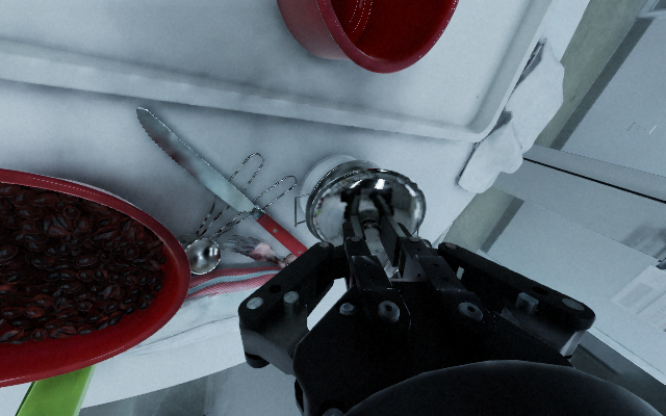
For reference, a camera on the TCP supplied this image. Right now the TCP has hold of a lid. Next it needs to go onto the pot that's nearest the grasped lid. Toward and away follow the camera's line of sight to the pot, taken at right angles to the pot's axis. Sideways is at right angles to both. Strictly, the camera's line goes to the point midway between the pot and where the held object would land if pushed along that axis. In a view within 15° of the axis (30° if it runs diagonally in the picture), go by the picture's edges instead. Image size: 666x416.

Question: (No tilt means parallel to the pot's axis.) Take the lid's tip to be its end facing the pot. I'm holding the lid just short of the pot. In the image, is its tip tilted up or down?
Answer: Up
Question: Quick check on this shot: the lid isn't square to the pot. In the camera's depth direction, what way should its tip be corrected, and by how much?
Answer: Toward the camera, 12°
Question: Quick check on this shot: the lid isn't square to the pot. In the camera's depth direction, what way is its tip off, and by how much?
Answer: Away from the camera, 12°
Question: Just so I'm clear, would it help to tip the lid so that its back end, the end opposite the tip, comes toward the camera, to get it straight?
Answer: No
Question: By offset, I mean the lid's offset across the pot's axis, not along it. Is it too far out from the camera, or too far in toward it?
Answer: Too far in toward the camera, 23 mm.
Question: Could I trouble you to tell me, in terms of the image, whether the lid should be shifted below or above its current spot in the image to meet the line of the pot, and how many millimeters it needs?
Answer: Below, 3 mm
